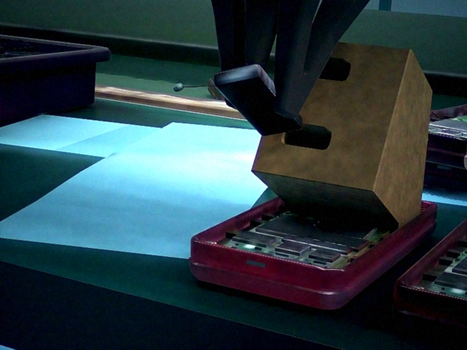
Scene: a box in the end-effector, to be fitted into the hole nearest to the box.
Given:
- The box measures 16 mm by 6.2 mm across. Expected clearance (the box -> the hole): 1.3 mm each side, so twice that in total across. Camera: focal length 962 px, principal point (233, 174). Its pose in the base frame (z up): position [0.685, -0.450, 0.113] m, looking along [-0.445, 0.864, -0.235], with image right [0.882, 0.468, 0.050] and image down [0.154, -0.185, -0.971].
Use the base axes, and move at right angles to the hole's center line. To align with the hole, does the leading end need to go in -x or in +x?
+x
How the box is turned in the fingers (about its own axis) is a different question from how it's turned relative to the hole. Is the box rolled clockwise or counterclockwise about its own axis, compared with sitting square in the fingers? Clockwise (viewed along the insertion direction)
Counterclockwise
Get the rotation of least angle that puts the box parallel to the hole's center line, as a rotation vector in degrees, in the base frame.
[0, 0, -1]
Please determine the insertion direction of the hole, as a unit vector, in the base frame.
[0.00, 0.86, -0.50]
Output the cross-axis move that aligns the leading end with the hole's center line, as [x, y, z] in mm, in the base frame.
[8.0, -0.2, -0.3]
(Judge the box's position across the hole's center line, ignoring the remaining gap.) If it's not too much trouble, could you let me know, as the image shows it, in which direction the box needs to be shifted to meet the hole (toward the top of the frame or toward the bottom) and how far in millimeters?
Toward the bottom of the frame, 2.8 mm
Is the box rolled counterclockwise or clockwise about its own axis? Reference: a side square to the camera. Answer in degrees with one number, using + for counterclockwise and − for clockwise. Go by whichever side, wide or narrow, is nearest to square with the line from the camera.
-34.5
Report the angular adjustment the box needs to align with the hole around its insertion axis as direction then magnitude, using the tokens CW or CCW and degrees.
CW 19.4
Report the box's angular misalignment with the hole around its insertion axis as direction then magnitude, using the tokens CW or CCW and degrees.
CCW 19.4
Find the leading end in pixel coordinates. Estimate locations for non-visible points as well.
(282, 127)
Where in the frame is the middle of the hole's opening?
(306, 135)
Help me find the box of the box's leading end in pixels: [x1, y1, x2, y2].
[261, 116, 304, 138]
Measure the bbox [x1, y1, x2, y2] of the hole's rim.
[281, 122, 331, 149]
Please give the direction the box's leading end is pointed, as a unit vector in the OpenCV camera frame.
[0.37, 0.32, 0.87]
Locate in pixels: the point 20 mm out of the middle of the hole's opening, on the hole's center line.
(288, 114)
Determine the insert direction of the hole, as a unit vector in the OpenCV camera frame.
[0.38, 0.33, 0.86]
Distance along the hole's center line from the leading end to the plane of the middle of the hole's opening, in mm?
4.1 mm
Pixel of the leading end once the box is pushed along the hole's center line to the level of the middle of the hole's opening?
(286, 131)
